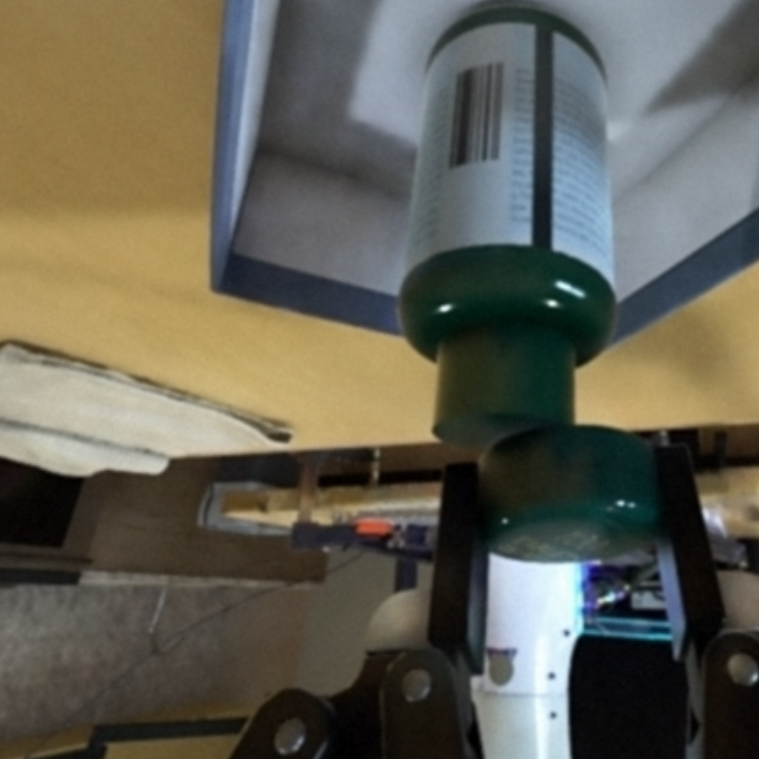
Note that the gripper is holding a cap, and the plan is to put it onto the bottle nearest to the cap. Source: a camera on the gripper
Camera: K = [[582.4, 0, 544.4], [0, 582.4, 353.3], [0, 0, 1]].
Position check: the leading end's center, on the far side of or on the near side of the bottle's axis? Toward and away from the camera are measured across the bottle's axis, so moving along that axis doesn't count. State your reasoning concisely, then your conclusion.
Leading end at (565, 462), bottle at (504, 434)
Gap along the axis ≈ 4.0 mm
Pushed straight on, it lands at (565, 444)
Its miss has a component of 9.4 px to the far side
Scale that way ≈ 1.16 px/mm
Offset = 9.4 / 1.16 = 8.1 mm
=> far side
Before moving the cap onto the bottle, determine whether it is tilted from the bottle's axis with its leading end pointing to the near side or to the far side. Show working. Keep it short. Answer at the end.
If it were straight, the cap would be seen about 77° from end-on
It's seen about 67° from end-on
Its rear end leans 77 - 67 = 10° to the near side, so its leading end points to the far side
=> far side
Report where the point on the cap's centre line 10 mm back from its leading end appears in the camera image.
(569, 505)
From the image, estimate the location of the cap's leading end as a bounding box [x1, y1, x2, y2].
[477, 422, 653, 493]
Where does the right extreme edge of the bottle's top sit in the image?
(576, 435)
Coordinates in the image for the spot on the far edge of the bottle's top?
(507, 451)
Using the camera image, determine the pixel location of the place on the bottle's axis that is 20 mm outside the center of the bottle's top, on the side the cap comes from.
(500, 530)
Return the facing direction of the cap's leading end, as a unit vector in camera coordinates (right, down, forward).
[-0.05, -0.83, 0.55]
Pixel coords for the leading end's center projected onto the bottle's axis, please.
(503, 452)
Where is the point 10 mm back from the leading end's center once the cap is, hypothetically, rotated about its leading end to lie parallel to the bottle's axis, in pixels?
(566, 507)
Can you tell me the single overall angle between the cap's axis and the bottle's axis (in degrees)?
11
